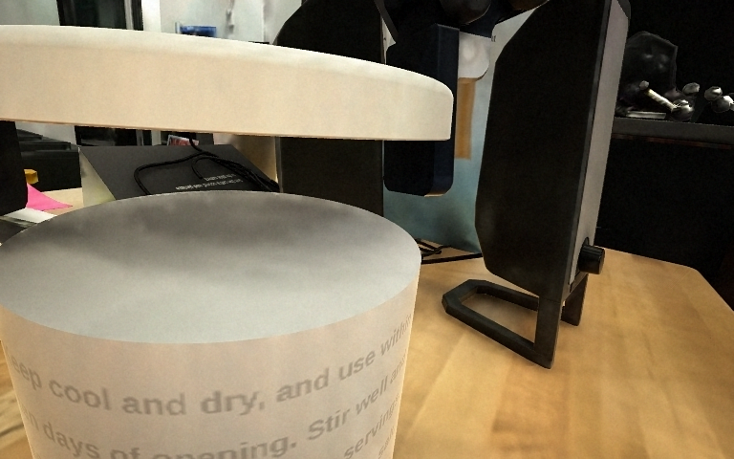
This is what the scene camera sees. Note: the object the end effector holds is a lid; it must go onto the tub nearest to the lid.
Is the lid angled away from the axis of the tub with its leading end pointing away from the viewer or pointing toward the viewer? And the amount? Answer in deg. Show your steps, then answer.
If it were straight, the lid would be seen about 86° from end-on
It's seen about 89° from end-on
Its back end leans 89 - 86 = 3° away from the viewer, so its leading end points toward the viewer
Answer: 3° toward
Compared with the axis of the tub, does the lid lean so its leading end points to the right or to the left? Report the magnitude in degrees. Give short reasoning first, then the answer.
Leading end at x=248, y=127
10 mm back along its center line: x=246, y=73
If it were straight, that would be at x=248, y=73
The difference has a component of 1.4 px to the left
At about 5.51 px/mm, that's 1.4 / 5.51 = 0.3 mm
Its back end leans asin(0.3 / 10) = 2° that way, so its leading end points to the right
Answer: 2° right
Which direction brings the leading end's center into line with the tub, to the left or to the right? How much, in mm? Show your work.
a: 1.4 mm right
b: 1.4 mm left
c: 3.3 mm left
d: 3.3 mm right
Leading end at x=248, y=127, tub at x=242, y=231
Gap along the axis ≈ 20.5 mm
Pushed straight on, it lands at x=249, y=223
Its miss has a component of 6.9 px to the right
Scale that way ≈ 4.97 px/mm
Offset = 6.9 / 4.97 = 1.4 mm
Answer: b
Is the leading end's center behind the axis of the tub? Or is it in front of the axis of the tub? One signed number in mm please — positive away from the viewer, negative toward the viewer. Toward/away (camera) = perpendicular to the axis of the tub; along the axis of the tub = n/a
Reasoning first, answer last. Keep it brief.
Leading end at x=248, y=127, tub at x=242, y=231
Gap along the axis ≈ 20.5 mm
Pushed straight on, it lands at x=249, y=223
Its miss has a component of 7.5 px away from the viewer
Scale that way ≈ 1.52 px/mm
Offset = 7.5 / 1.52 = 4.9 mm
Answer: 4.9
